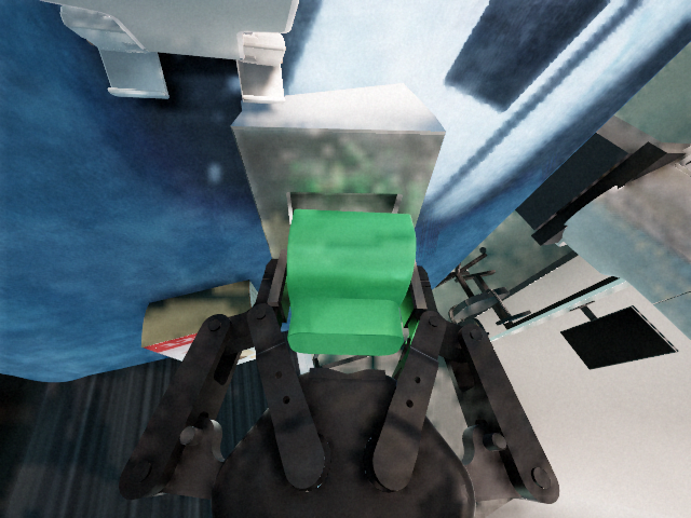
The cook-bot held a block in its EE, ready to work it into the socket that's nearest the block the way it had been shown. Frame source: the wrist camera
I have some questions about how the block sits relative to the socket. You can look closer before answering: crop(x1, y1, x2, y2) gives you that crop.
crop(220, 140, 460, 380)
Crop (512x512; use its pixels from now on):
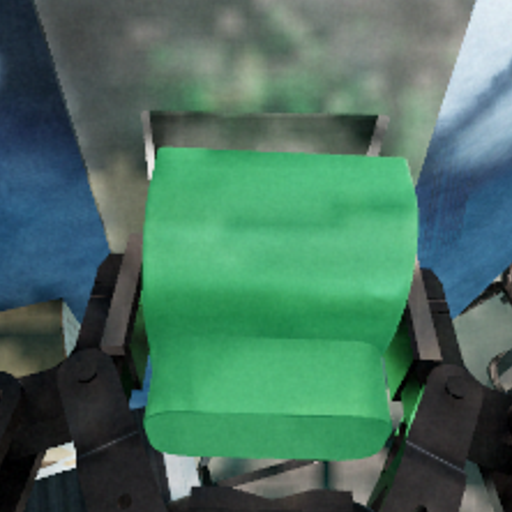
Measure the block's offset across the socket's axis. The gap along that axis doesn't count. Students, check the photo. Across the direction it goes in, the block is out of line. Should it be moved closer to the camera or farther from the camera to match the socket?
Closer
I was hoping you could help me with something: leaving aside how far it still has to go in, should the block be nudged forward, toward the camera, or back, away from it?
forward
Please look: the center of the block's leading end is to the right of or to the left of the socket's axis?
right
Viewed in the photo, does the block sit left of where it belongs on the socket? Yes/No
No
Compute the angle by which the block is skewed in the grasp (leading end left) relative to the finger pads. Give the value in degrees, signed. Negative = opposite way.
0
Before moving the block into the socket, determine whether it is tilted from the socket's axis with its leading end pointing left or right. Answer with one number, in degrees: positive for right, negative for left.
1
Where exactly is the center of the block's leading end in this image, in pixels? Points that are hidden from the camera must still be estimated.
[271, 231]
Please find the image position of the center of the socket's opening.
[258, 200]
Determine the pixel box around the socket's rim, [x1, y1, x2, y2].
[129, 110, 389, 266]
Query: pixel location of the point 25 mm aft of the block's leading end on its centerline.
[270, 298]
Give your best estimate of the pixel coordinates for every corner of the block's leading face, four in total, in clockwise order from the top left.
[147, 143], [406, 155], [361, 295], [170, 288]
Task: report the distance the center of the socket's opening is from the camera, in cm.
15.9 cm
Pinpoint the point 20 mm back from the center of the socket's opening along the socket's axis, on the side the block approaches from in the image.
[258, 248]
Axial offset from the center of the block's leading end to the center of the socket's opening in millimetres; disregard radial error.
9 mm
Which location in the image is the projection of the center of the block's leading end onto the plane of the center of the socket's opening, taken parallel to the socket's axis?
[270, 210]
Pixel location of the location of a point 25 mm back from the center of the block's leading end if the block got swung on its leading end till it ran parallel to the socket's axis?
[272, 298]
